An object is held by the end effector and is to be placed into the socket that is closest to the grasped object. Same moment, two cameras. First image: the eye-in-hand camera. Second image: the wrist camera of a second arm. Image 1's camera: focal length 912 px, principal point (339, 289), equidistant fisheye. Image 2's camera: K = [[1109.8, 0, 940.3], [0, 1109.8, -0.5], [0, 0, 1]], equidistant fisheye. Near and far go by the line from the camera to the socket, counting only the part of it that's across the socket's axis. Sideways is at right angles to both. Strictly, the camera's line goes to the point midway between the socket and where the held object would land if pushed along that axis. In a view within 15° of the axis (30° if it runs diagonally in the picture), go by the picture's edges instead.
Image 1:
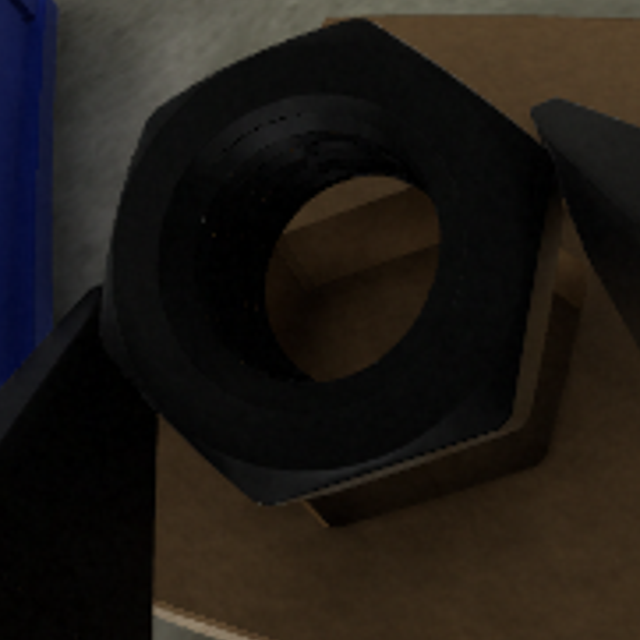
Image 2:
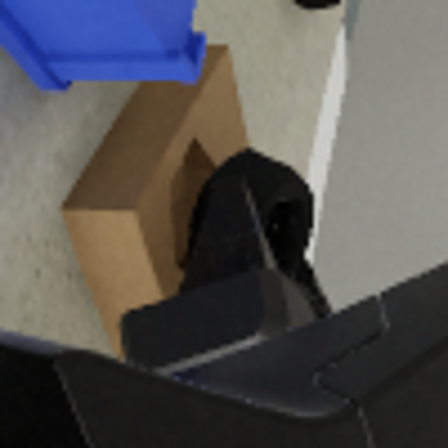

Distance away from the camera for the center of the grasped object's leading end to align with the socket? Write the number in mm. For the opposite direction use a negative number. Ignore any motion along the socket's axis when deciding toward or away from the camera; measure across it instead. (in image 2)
-0.6

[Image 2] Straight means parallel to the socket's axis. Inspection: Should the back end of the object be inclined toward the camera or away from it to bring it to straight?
The back end should be inclined 13.0° away from the camera.

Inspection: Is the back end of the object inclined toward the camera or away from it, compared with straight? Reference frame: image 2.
The back end is inclined 13.0° toward the camera.

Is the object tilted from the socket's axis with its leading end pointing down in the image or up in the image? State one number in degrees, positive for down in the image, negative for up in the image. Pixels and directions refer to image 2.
-19.9

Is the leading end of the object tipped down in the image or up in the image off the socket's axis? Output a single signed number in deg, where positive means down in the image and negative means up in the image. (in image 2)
-19.9
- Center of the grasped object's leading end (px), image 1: (368, 286)
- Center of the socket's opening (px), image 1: (394, 336)
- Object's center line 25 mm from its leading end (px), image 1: (315, 255)
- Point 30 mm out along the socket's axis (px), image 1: (331, 227)
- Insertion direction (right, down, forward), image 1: [0.32, 0.52, 0.79]
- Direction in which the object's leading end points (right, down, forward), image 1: [0.29, 0.15, 0.95]
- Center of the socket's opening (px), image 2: (198, 215)
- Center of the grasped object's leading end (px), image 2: (226, 213)
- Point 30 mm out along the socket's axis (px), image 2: (261, 217)
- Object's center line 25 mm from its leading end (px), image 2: (272, 235)
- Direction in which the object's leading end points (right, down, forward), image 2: [-0.96, -0.29, 0.02]
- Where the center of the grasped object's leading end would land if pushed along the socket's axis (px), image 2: (198, 212)
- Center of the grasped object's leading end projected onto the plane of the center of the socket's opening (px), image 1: (393, 330)
